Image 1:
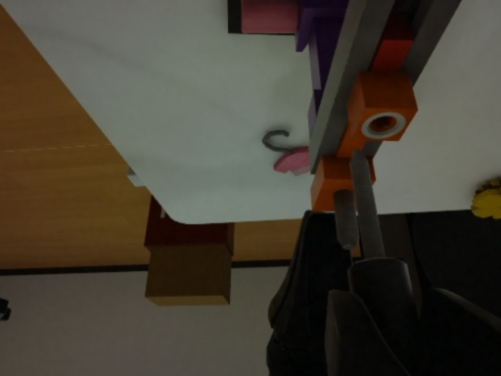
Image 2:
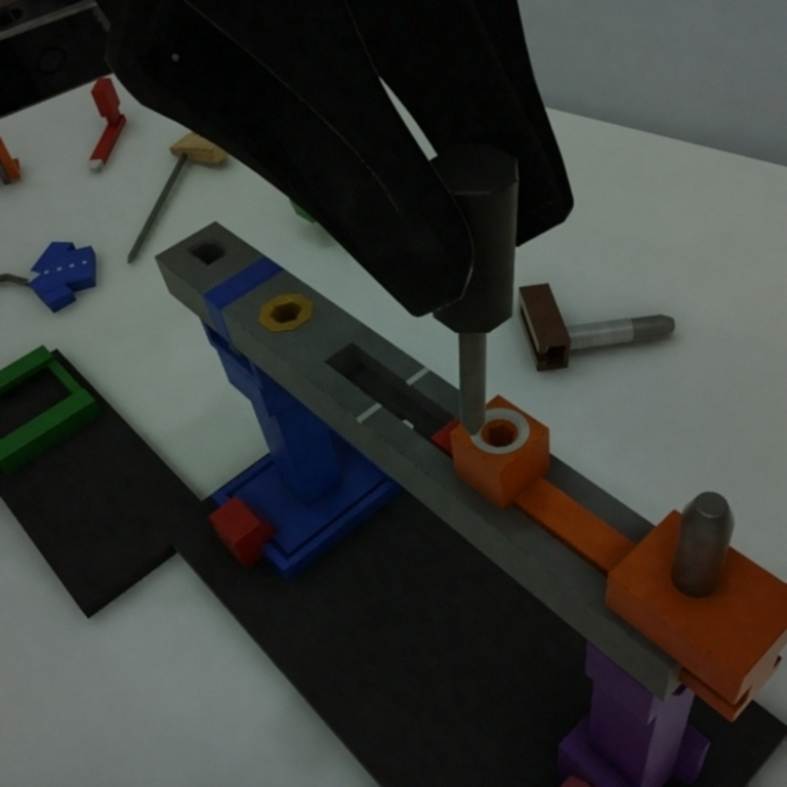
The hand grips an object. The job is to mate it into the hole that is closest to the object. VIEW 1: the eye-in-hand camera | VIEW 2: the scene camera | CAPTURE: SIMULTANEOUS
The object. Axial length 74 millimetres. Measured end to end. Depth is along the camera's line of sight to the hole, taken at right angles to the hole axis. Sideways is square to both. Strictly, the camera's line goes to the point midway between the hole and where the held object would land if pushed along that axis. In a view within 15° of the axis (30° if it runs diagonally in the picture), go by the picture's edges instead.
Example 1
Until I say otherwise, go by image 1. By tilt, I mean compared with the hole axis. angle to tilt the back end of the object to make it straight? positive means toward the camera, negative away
+3.7°
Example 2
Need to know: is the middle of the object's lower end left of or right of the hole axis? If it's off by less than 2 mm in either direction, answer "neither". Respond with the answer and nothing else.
Left
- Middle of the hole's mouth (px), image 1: (383, 126)
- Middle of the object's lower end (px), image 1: (356, 149)
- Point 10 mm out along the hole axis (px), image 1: (387, 149)
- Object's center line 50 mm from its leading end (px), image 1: (381, 298)
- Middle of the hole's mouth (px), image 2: (499, 430)
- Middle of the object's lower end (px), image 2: (472, 433)
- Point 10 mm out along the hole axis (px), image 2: (497, 404)
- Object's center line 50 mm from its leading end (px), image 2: (472, 271)
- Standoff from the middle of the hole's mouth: 9.4 mm
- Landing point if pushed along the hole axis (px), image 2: (475, 457)
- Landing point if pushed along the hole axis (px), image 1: (353, 128)
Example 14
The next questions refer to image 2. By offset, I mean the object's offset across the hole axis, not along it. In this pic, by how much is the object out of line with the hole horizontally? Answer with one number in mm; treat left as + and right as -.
+6.5 mm
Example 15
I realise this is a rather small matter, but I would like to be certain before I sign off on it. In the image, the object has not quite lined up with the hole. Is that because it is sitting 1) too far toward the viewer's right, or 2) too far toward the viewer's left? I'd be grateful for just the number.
2
